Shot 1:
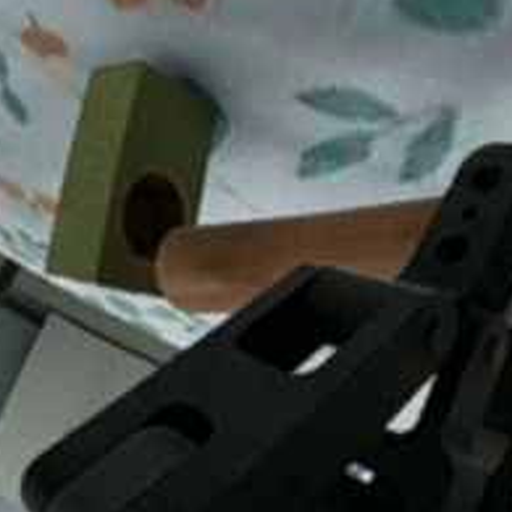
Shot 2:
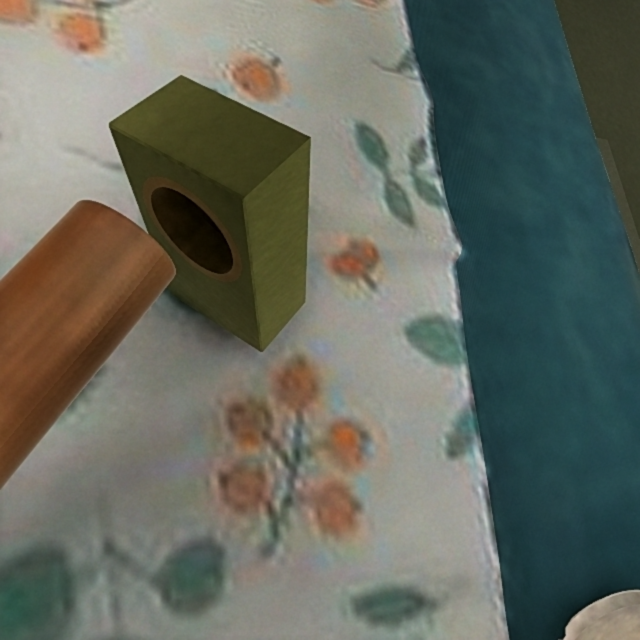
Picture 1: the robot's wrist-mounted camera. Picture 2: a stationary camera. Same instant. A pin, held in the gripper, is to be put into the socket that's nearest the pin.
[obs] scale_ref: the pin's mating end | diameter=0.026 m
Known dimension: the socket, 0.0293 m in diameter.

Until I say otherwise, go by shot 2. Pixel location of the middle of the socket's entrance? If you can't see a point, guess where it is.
[191, 233]
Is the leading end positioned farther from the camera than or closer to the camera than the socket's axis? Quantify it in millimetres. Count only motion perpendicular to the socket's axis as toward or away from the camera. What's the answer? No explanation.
14 mm closer
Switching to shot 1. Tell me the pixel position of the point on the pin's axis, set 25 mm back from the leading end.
[245, 265]
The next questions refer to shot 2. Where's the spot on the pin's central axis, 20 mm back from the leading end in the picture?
[73, 304]
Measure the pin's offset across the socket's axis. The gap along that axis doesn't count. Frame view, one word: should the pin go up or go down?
down
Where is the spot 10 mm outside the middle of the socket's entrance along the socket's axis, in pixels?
[166, 255]
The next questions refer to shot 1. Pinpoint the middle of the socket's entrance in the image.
[154, 217]
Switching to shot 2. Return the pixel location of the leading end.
[132, 237]
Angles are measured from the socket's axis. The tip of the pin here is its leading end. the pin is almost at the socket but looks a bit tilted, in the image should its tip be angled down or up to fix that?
its tip should be angled down.
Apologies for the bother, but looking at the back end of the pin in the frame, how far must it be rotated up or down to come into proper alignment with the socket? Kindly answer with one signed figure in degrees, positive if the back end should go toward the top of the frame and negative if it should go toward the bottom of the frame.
+8°
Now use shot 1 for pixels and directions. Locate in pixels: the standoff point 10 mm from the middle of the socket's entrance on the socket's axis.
[176, 218]
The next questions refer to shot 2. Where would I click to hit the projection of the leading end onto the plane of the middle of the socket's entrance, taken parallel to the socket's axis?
[186, 192]
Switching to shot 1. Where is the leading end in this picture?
[183, 269]
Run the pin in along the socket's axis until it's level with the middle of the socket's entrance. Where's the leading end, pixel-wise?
[141, 265]
